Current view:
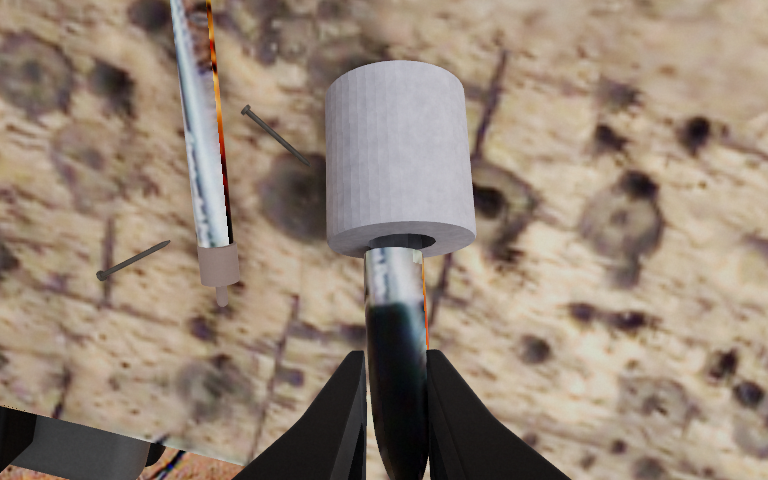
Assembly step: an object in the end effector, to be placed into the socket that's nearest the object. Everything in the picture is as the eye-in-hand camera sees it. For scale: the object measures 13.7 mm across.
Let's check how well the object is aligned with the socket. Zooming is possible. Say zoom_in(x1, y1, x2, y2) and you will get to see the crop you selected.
zoom_in(260, 150, 590, 480)
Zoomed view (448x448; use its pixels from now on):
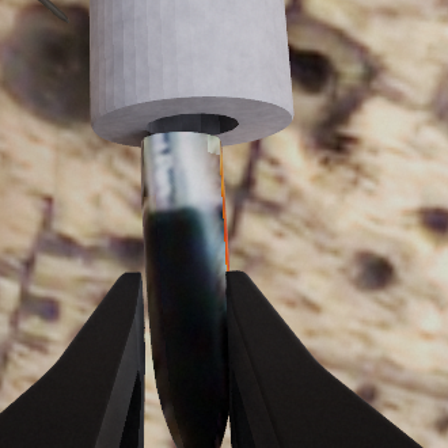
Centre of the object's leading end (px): [180, 140]
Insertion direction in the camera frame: [-0.04, -0.96, 0.27]
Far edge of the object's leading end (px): [181, 148]
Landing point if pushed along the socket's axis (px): [180, 134]
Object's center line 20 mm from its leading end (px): [185, 261]
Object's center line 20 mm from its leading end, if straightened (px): [186, 261]
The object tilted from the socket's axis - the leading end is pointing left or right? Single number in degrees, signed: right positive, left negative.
0
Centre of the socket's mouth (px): [192, 126]
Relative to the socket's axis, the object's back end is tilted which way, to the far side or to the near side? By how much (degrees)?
1 degree to the far side
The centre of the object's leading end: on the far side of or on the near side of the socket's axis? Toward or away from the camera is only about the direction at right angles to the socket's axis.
Far side
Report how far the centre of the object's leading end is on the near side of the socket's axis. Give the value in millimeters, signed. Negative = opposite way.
-4.8
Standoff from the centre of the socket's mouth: 1.0 mm
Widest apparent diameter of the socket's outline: 92 px
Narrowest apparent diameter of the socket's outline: 24 px
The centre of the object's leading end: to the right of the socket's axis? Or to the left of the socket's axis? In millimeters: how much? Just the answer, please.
1.9 mm left
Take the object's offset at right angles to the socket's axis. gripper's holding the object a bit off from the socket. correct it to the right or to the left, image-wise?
to the right
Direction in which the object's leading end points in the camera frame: [-0.03, -0.97, 0.25]
